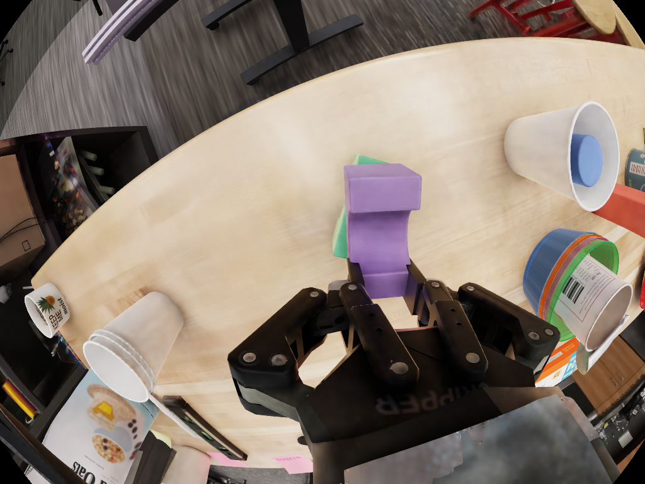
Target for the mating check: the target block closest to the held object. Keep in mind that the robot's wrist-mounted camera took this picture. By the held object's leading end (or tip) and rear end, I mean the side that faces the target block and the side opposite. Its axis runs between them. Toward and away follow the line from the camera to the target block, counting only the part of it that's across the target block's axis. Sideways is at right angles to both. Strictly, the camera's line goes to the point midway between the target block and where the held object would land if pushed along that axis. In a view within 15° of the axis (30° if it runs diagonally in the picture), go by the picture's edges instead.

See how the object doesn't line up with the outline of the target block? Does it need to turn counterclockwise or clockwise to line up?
clockwise
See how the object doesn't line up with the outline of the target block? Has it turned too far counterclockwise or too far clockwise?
counterclockwise
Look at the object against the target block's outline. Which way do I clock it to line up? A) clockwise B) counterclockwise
A
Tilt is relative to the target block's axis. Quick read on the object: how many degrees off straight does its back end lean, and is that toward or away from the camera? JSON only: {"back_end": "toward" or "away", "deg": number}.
{"back_end": "away", "deg": 5}
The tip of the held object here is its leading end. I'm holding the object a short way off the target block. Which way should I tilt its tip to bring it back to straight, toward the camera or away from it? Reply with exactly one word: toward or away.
away
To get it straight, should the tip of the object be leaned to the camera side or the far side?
Lean it 5° to the far side.
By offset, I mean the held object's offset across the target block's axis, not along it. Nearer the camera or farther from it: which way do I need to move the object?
Nearer the camera.
